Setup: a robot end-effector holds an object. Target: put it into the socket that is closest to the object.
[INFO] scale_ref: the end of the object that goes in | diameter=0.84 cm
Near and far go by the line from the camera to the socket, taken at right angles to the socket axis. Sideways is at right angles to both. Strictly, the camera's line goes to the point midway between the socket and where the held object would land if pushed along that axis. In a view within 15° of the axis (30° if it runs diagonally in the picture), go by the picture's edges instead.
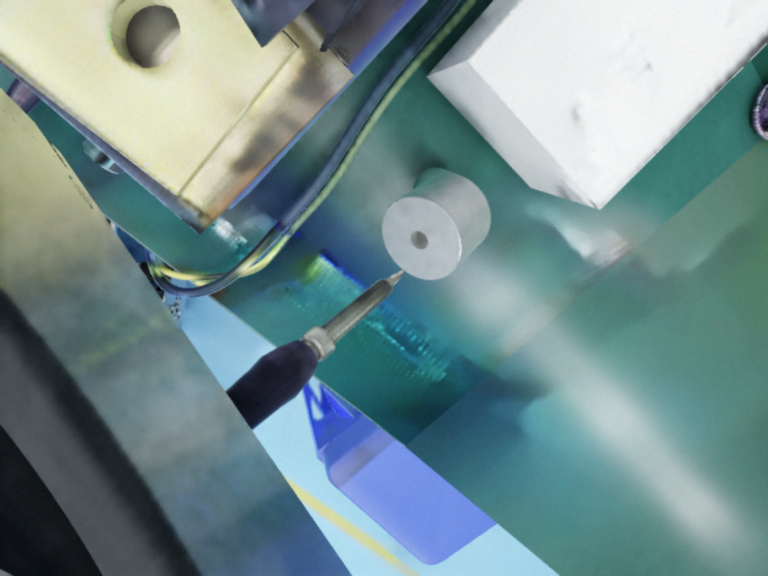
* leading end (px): (404, 270)
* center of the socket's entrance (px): (419, 240)
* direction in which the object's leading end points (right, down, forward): [0.57, -0.48, 0.67]
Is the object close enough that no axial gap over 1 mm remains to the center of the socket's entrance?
no
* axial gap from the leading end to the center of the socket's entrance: 20.3 mm
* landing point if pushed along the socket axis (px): (425, 252)
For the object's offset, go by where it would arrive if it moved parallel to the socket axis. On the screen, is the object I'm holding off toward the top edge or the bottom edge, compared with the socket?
bottom
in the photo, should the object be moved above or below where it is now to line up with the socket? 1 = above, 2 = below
1
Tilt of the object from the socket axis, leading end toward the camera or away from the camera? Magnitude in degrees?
2° toward
